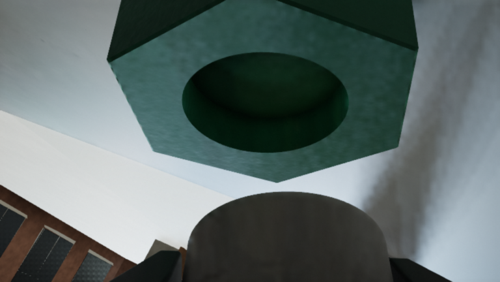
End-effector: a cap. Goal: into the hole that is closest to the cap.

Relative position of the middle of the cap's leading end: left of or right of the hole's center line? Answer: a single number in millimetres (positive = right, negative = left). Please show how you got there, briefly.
Leading end at (286, 243), hole at (265, 109)
Gap along the axis ≈ 36.7 mm
Pushed straight in, it lands at (289, 92)
Its miss has a component of 23.2 px right
Scale that way ≈ 4.24 px/mm
Offset = 23.2 / 4.24 = 5.5 mm
=> 5.5
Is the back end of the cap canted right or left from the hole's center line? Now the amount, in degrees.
Right, 1°
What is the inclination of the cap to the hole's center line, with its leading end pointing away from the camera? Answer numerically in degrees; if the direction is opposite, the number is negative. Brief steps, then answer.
If it were straight, the cap would be seen about 68° from end-on
It's seen about 59° from end-on
Its back end leans 68 - 59 = 9° closer to the camera, so its leading end points farther from the camera
=> 9
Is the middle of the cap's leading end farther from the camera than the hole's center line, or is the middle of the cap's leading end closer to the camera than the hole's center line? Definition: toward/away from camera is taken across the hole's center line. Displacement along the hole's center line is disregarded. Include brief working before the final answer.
Leading end at (286, 243), hole at (265, 109)
Gap along the axis ≈ 36.7 mm
Pushed straight in, it lands at (289, 92)
Its miss has a component of 17.0 px closer to the camera
Scale that way ≈ 2.53 px/mm
Offset = 17.0 / 2.53 = 6.7 mm
=> Closer
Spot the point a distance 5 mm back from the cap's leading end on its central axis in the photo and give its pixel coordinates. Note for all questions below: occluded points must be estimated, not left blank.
(286, 266)
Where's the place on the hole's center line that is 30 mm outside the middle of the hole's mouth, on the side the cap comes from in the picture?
(259, 224)
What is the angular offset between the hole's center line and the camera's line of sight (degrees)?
54°
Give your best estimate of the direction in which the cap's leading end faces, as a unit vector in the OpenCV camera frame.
[0.04, -0.75, 0.66]
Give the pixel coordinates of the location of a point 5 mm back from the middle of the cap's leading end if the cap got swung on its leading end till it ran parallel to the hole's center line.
(285, 268)
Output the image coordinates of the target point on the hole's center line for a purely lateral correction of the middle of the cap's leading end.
(258, 254)
